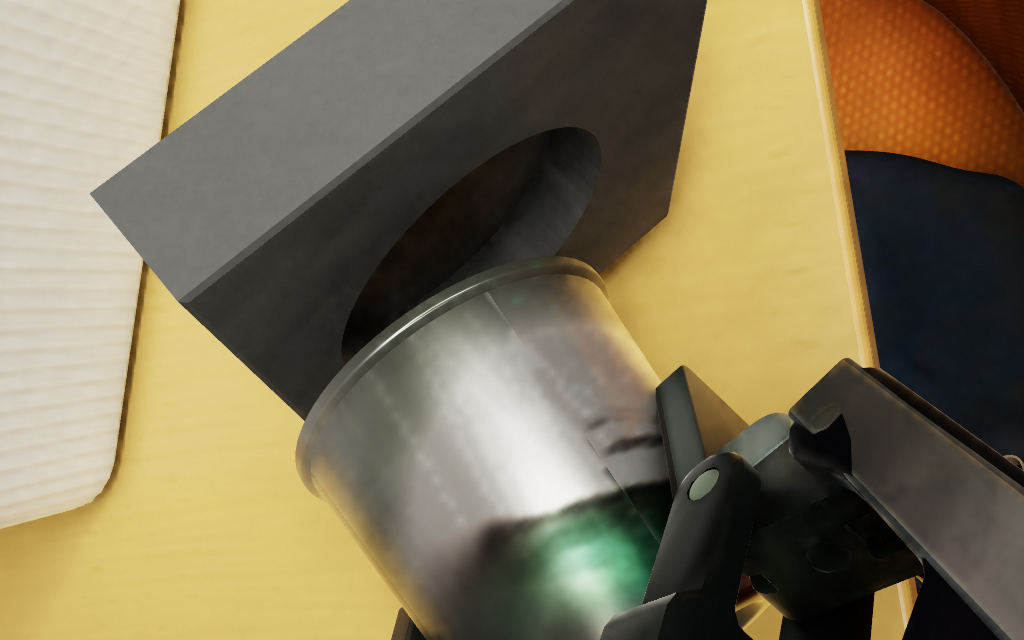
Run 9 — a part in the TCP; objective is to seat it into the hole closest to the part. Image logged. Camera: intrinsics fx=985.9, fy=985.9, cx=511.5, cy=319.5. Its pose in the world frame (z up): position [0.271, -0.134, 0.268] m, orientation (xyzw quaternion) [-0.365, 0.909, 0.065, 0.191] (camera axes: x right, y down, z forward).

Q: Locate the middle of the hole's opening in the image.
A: (478, 261)

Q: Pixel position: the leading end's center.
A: (458, 385)

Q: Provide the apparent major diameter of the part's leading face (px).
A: 361 px

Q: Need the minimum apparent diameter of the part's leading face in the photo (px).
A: 154 px

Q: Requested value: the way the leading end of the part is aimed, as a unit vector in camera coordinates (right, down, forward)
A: [-0.54, -0.71, 0.44]

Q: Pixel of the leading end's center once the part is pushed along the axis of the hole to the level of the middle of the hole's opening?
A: (398, 318)

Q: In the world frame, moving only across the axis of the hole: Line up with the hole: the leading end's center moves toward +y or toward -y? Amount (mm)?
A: -y, 17 mm

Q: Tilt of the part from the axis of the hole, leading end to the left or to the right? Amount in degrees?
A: right, 6°

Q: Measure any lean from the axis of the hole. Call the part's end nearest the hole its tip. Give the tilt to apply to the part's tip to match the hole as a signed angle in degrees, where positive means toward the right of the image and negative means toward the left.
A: -6°

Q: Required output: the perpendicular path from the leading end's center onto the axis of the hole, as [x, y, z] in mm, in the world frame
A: [0.0, -16.6, -12.4]

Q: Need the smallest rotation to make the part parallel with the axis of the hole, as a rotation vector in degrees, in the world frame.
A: [0, -10, 3]

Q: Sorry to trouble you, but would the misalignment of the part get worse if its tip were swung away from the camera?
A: Yes

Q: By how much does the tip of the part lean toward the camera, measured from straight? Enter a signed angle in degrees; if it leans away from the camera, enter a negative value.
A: -9°

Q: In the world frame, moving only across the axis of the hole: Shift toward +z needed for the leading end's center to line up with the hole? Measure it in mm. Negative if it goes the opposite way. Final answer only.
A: -12

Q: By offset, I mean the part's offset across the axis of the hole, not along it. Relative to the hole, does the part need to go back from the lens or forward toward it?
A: Back from the lens, 7 mm.

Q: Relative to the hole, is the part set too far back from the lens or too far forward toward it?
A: Too far forward toward the lens, 7 mm.
